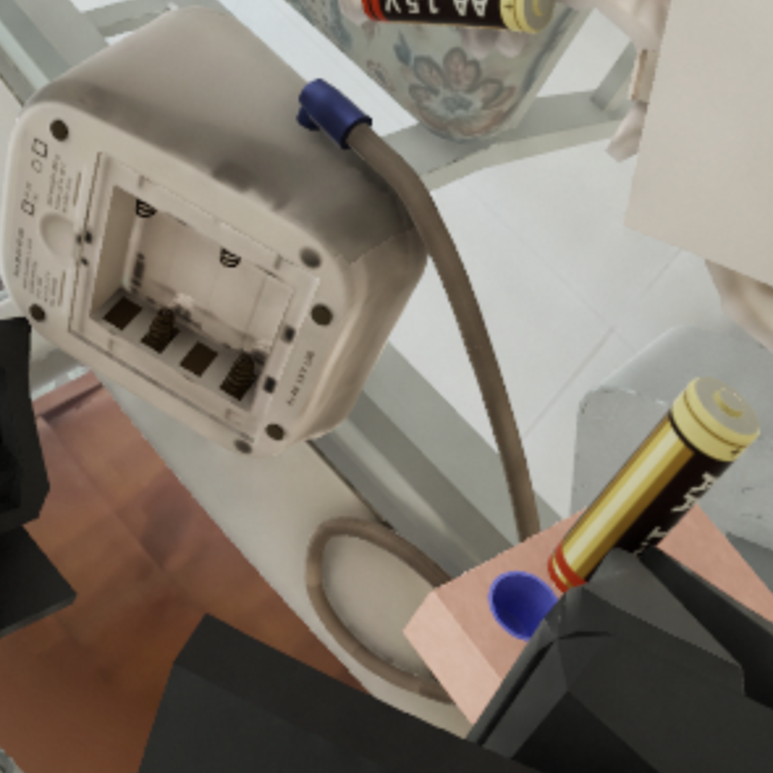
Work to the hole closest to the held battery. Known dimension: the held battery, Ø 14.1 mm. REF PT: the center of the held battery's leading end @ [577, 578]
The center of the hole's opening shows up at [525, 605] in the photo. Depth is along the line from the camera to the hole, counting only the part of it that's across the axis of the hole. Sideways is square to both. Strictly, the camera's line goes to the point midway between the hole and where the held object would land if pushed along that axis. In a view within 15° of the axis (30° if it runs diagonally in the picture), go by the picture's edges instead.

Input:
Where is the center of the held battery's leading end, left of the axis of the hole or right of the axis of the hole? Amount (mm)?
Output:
3.9 mm right
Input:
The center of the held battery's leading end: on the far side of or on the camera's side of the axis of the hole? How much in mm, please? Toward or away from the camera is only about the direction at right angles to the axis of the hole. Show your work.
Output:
Leading end at [577, 578], hole at [525, 605]
Gap along the axis ≈ 22.0 mm
Pushed straight in, it lands at [528, 629]
Its miss has a component of 15.2 px towards the camera
Scale that way ≈ 3.69 px/mm
Offset = 15.2 / 3.69 = 4.1 mm
Answer: 4.1 mm to the camera's side
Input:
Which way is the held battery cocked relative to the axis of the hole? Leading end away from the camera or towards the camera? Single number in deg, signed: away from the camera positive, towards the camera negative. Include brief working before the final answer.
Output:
If it were straight, the held battery would be seen about 42° from end-on
It's seen about 50° from end-on
Its back end leans 50 - 42 = 8° away from the camera, so its leading end points towards the camera
Answer: -8
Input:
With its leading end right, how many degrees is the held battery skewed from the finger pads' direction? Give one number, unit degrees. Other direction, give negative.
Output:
-3
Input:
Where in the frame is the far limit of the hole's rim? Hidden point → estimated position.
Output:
[544, 585]
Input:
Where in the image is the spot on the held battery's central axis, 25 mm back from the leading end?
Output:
[648, 496]
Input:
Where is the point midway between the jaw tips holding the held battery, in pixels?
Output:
[620, 577]
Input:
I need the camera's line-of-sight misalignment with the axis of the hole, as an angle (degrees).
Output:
39
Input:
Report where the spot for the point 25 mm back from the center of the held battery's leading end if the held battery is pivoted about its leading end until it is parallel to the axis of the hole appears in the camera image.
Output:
[643, 507]
